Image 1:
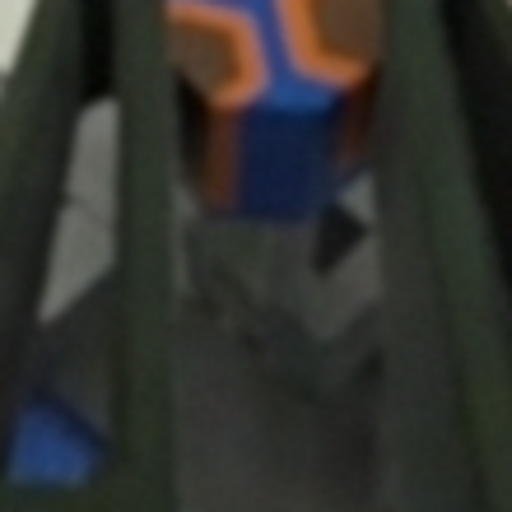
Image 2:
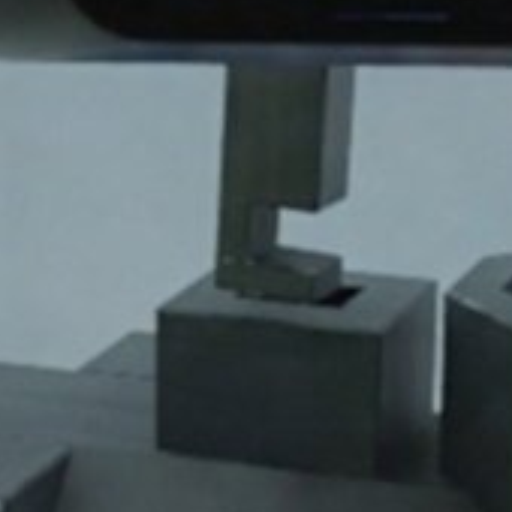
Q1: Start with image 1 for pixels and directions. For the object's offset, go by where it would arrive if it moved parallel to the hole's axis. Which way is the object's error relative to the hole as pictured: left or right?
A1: Left

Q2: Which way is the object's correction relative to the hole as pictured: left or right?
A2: Right

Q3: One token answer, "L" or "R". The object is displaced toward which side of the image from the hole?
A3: L

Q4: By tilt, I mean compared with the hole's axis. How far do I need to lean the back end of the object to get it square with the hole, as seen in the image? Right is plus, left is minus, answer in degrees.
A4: -2.5°

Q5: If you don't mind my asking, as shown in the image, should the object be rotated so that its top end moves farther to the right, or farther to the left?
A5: Its top end should move 2.5° farther to the left.

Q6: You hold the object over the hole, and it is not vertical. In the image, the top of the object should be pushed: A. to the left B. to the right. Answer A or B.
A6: A

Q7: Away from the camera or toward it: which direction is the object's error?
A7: Toward the camera.
